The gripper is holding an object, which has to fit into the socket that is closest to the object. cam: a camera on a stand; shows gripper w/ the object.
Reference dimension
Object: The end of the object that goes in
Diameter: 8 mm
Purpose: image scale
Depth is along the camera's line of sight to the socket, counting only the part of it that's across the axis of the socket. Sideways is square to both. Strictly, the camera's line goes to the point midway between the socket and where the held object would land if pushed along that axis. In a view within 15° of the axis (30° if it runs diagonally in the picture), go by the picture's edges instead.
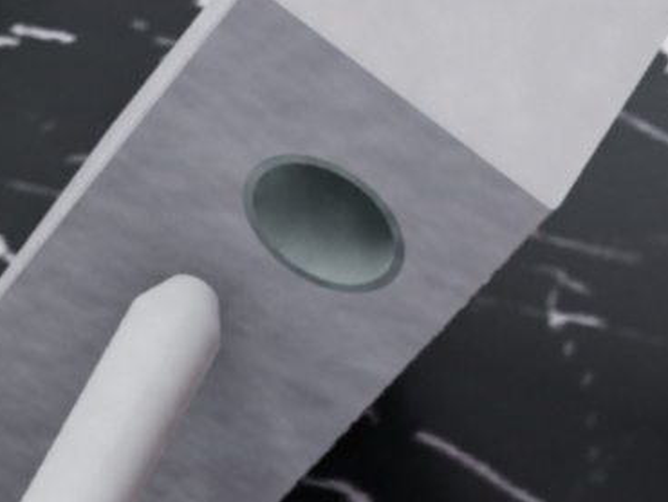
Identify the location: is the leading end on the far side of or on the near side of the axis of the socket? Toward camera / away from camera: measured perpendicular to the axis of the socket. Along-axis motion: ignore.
far side
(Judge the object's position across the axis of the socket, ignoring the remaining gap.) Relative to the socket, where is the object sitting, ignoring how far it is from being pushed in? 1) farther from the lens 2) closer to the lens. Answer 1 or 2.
1
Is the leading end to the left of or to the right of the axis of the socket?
left
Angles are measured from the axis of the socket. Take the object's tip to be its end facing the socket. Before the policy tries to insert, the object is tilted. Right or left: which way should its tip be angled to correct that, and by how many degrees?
Right, 5 degrees
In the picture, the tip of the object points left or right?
left
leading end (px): [193, 293]
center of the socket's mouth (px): [323, 224]
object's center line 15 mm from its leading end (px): [123, 420]
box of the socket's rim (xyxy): [252, 163, 394, 284]
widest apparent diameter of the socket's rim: 157 px
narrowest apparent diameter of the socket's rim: 100 px
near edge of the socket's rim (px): [352, 182]
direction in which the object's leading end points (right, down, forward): [0.38, -0.68, 0.62]
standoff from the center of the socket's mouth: 6 mm
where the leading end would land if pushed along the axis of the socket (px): [228, 242]
